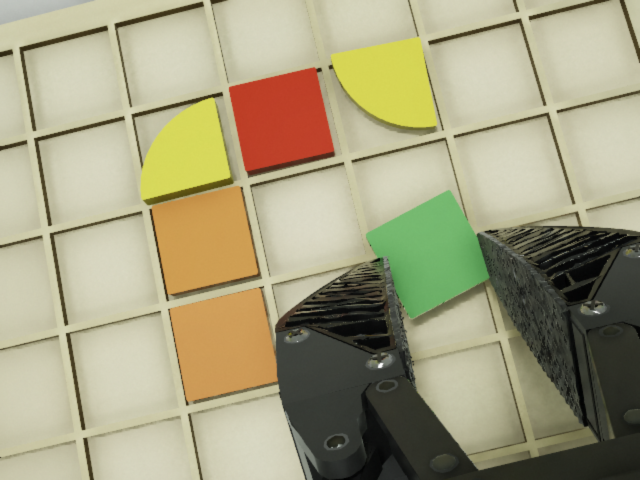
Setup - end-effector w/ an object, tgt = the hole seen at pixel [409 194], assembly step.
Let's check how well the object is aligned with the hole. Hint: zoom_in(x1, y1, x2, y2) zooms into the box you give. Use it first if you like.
zoom_in(270, 110, 640, 480)
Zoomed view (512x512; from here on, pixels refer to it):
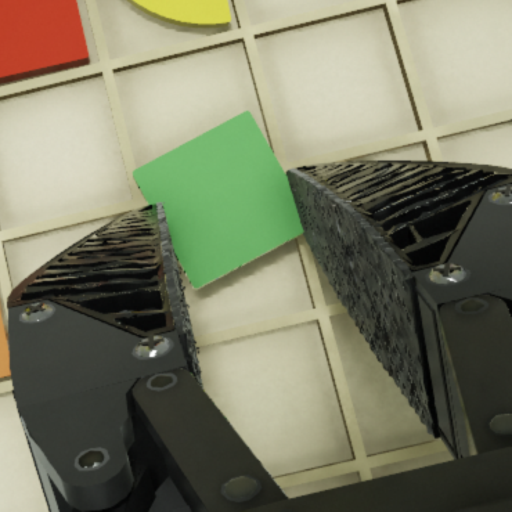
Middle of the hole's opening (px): (193, 116)
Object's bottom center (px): (221, 201)
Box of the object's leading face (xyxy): [132, 114, 312, 291]
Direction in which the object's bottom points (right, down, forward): [0.10, 0.16, 0.98]
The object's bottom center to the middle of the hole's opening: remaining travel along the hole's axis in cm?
Unclear when looking along the axis: roughly 0.00 to 1.30 cm. A look from the side would help.
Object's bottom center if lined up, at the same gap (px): (194, 113)
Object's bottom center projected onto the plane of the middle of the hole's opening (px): (220, 203)
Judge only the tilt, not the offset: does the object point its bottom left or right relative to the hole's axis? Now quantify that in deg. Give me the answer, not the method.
Right, 1.4°
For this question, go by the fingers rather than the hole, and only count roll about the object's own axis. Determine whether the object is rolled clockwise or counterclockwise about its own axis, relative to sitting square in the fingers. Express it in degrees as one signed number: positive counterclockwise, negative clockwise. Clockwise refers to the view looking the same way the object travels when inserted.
13.9
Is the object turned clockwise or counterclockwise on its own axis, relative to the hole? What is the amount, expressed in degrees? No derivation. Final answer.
Counterclockwise, 14.6°
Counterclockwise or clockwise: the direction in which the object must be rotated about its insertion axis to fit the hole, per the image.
clockwise
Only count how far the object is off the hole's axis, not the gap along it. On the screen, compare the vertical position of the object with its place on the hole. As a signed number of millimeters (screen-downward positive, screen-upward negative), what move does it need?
-18.2 mm
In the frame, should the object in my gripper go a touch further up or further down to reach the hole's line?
up
